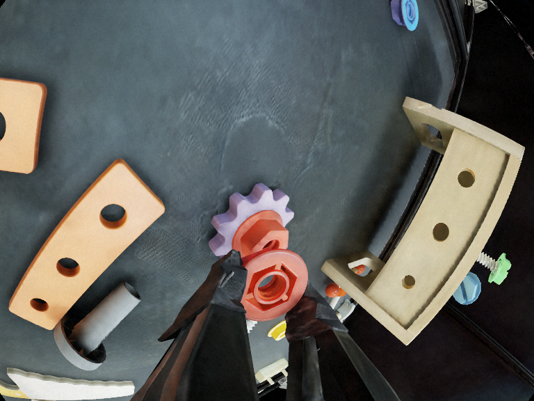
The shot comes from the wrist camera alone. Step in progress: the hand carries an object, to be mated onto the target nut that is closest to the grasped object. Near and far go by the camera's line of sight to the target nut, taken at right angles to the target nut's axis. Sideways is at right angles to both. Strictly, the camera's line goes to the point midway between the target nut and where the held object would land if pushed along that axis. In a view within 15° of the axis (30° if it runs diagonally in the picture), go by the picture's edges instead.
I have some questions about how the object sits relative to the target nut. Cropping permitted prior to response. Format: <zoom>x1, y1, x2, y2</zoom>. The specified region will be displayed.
<zoom>110, 140, 310, 340</zoom>
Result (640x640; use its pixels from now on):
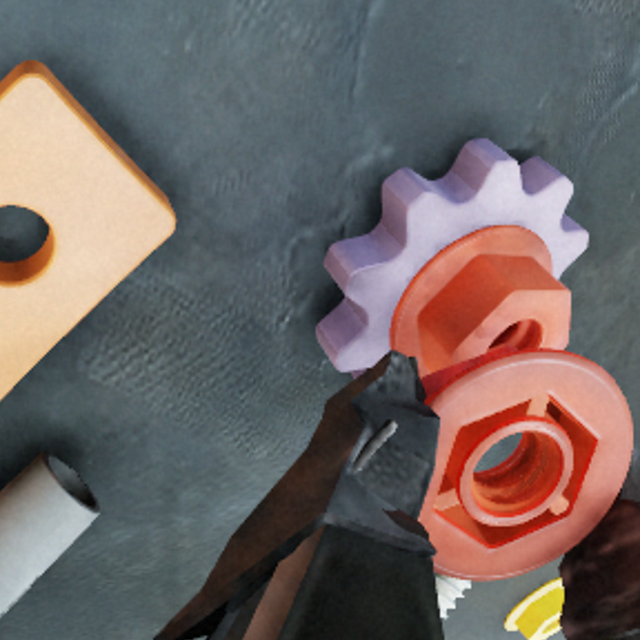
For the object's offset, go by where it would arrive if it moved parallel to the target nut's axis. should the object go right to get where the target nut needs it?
yes
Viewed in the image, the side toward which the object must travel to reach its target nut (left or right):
Right
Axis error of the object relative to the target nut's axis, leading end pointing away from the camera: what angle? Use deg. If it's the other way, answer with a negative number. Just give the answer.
24
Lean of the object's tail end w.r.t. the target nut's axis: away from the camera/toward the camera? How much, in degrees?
Toward, 24°
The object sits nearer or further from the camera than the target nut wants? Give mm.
Nearer, 13.4 mm.
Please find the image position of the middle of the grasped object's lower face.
(482,432)
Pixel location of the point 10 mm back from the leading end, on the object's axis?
(511,467)
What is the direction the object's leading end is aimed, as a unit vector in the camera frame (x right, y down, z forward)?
[-0.40, -0.18, 0.90]
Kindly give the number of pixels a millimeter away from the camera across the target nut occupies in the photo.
3.2
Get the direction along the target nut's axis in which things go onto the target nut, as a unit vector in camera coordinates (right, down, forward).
[-0.57, -0.48, 0.66]
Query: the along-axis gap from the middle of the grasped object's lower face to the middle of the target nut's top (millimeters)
15.4 mm
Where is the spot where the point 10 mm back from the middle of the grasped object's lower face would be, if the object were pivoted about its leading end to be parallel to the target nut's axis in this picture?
(523,481)
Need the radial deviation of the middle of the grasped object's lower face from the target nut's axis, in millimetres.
18.0 mm
